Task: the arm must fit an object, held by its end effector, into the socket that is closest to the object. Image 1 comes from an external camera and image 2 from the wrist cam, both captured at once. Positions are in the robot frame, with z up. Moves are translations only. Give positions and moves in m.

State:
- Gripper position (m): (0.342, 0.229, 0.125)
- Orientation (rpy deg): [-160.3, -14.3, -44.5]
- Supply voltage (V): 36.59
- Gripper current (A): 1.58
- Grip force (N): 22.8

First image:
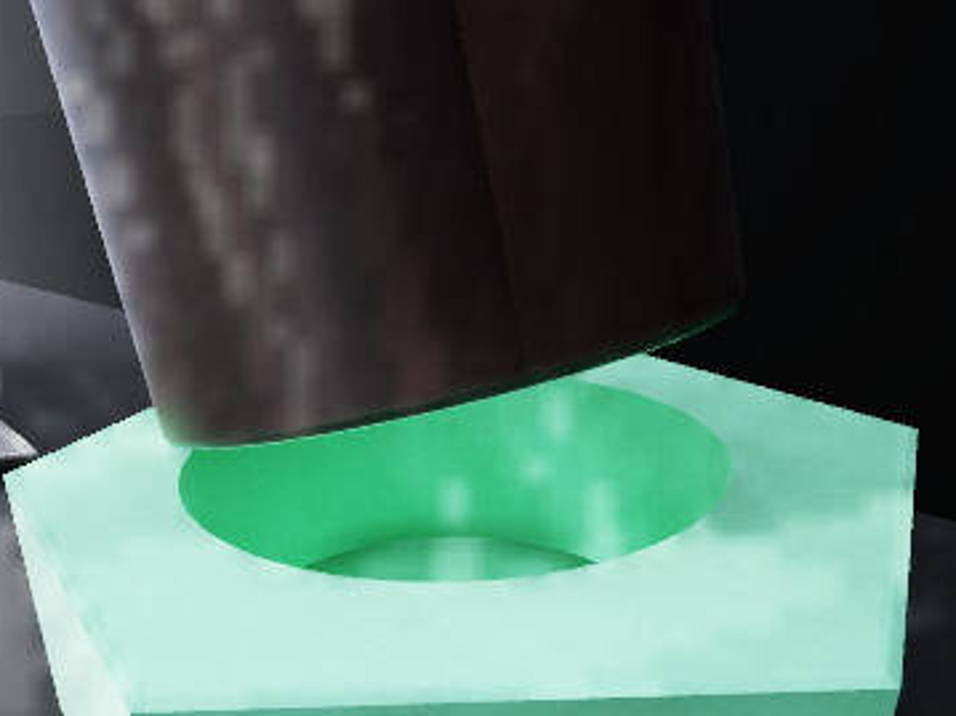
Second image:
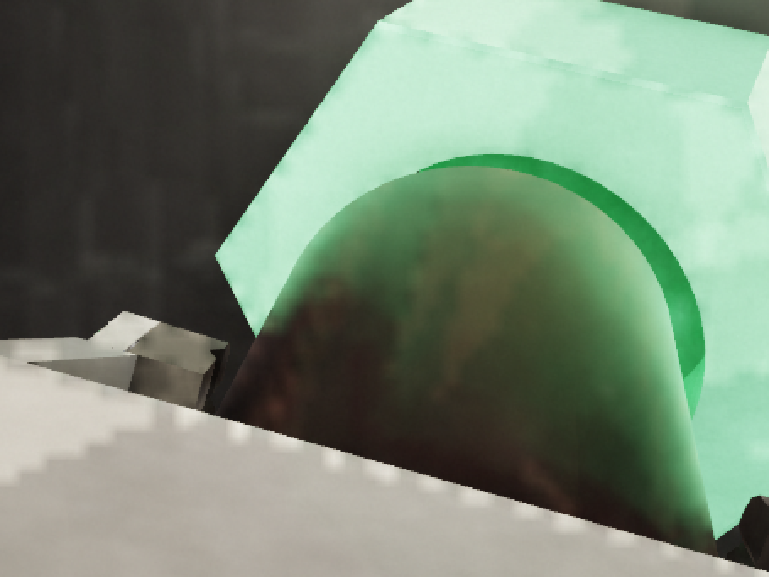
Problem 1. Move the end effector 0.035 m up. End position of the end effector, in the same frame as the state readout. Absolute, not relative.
(0.342, 0.229, 0.160)
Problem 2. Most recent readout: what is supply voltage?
36.59 V
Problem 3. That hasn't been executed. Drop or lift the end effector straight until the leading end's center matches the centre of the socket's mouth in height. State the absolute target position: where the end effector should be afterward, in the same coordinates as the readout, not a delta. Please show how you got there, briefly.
Now at (0.342, 0.229, 0.125)
Move by (0.000, 0.000, -0.015)
x: 0.342 + 0.000 = 0.342
y: 0.229 + 0.000 = 0.229
z: 0.125 - 0.015 = 0.110
Answer: (0.342, 0.229, 0.110)
